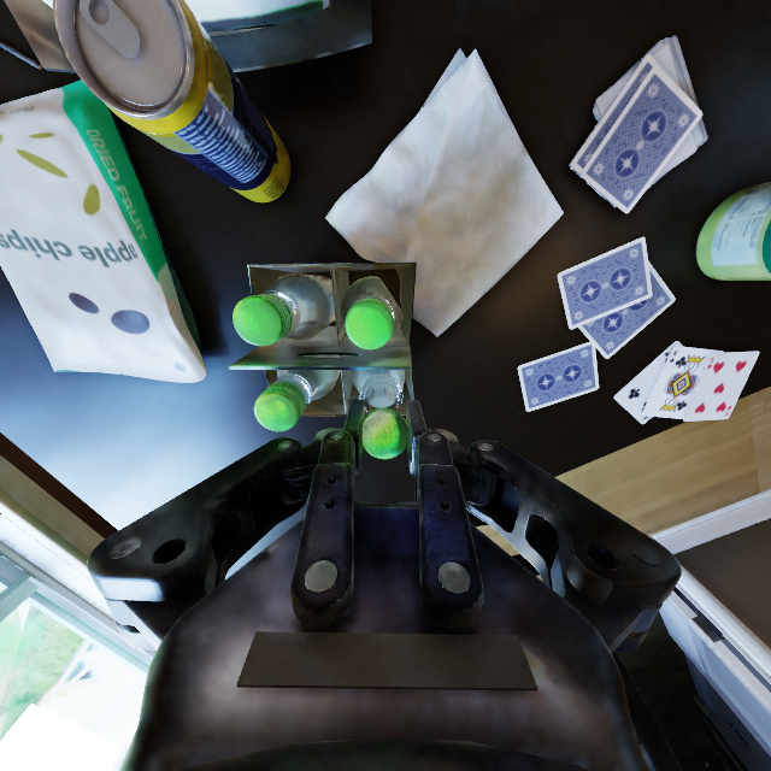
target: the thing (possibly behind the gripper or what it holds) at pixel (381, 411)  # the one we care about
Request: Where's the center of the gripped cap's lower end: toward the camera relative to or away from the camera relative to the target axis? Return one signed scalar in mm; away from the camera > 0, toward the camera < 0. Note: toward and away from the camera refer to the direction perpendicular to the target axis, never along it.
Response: 8.3

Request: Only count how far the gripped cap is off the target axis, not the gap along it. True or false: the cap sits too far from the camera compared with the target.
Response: True

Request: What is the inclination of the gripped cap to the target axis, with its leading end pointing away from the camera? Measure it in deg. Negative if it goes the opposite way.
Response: 23.2

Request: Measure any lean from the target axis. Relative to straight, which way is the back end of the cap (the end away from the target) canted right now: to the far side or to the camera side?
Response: Camera side

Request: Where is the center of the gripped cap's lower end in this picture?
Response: (383, 430)

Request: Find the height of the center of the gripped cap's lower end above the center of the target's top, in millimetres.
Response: 8.0 mm

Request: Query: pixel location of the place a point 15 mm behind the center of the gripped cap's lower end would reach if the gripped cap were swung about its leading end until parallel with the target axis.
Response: (384, 445)

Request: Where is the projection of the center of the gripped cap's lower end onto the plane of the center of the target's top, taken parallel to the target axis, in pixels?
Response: (383, 423)
